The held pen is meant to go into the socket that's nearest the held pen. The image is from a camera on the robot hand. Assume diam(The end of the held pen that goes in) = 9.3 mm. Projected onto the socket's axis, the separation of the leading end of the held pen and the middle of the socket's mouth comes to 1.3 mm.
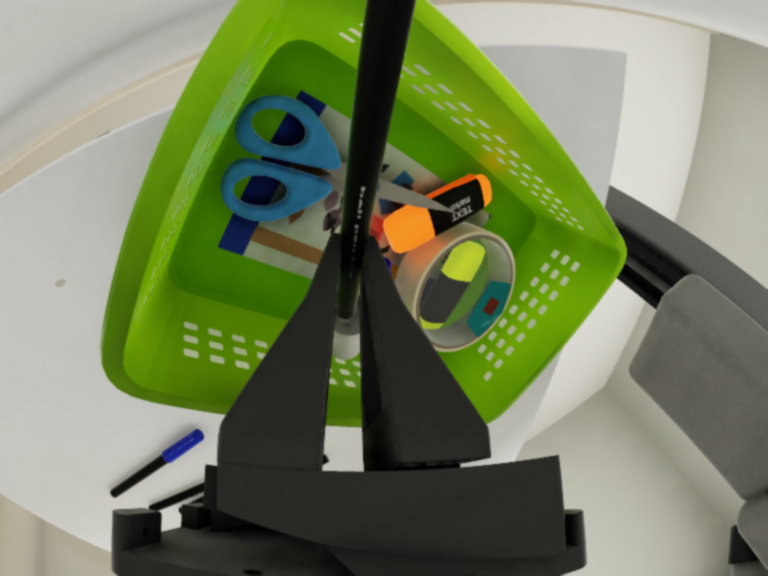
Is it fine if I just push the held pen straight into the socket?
No. Tilt the held pen's rear end 5 degrees nearer to the camera, pivoting on its leading end. Move the held pen 2 mm to the right and 1 mm nearer to the camera. Then guide it straight in.
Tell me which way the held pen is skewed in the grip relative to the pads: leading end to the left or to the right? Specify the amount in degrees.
0 degrees
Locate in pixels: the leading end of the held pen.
(344, 310)
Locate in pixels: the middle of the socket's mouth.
(348, 313)
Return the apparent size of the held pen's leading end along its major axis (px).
21 px
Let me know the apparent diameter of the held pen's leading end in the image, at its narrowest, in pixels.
19 px
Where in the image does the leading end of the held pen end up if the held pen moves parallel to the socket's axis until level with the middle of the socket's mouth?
(344, 311)
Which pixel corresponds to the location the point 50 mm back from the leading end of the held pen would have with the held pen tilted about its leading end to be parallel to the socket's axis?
(353, 253)
